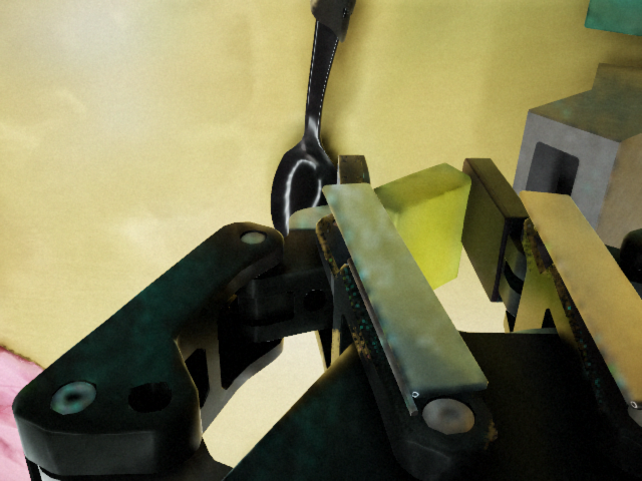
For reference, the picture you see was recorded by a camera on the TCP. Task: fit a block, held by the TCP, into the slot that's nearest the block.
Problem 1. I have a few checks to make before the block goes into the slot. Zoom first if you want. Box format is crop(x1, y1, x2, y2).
crop(332, 10, 642, 320)
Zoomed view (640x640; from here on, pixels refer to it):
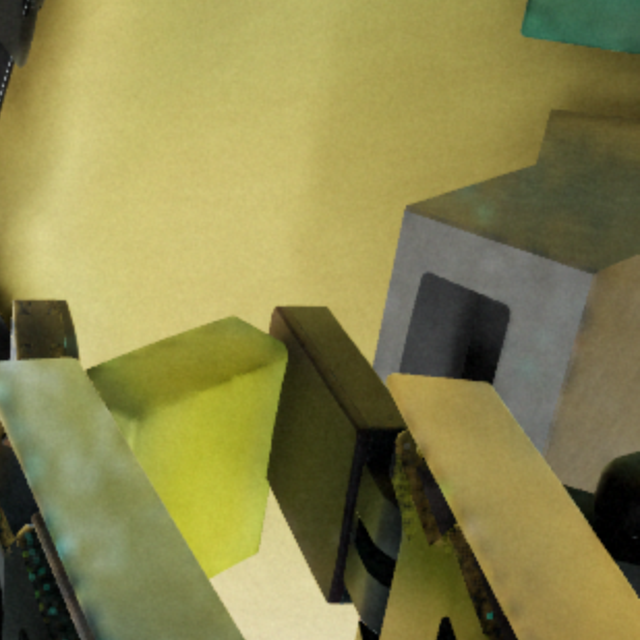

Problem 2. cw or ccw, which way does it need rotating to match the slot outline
ccw
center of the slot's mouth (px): (438, 402)

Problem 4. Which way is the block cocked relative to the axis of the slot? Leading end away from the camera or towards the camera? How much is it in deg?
1° towards
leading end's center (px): (248, 434)

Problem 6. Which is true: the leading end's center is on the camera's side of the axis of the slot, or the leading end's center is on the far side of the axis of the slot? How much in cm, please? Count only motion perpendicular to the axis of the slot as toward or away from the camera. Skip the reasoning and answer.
0.76 cm to the far side

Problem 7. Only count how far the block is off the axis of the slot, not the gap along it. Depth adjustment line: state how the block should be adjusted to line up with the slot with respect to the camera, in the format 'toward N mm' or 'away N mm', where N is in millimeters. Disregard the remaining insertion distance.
toward 7.6 mm
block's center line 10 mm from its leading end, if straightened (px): (196, 457)

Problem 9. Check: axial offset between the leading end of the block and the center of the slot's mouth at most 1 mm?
no
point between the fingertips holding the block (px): (160, 374)

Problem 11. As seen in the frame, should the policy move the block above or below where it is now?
Below
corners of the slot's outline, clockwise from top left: (420, 269), (513, 303), (454, 529), (373, 488)
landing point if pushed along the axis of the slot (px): (377, 379)
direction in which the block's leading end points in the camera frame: [0.78, -0.34, 0.52]
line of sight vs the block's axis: 47°
